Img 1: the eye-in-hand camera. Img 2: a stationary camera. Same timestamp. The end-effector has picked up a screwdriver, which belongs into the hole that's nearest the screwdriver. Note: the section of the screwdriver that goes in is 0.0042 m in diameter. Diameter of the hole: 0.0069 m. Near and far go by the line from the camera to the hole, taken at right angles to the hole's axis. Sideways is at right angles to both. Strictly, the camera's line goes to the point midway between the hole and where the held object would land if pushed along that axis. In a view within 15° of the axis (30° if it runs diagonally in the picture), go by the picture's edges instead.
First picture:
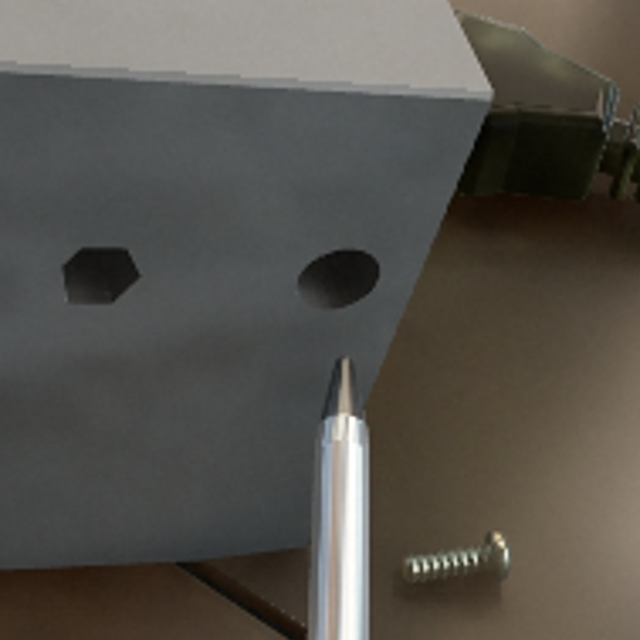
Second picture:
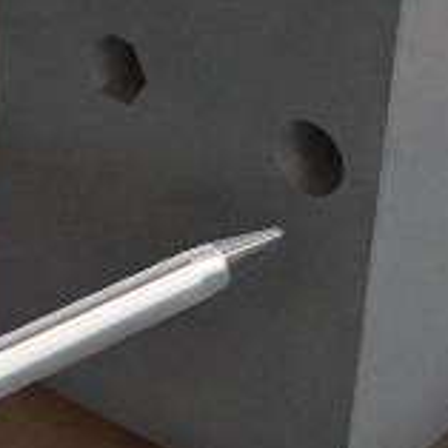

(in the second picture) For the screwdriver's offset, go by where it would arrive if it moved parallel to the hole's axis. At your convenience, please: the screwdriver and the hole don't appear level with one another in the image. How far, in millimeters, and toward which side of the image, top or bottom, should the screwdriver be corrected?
Toward the top, 3.7 mm

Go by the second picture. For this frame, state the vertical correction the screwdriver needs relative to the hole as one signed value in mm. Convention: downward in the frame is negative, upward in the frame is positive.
+3.7 mm

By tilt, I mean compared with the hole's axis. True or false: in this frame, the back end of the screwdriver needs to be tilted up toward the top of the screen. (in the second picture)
False

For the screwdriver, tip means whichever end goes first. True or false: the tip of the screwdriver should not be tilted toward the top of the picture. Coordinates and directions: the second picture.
False

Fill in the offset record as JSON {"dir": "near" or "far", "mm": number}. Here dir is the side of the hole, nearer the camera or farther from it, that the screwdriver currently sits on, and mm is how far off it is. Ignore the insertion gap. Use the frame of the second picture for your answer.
{"dir": "far", "mm": 3.4}

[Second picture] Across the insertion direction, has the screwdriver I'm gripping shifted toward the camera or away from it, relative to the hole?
It has shifted away from the camera.

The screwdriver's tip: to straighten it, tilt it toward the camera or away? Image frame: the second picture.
Away, by 11.9°.

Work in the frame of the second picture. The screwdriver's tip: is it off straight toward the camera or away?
Toward, by 11.9°.

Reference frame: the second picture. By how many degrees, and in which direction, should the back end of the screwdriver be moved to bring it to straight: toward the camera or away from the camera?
11.9°, toward the camera
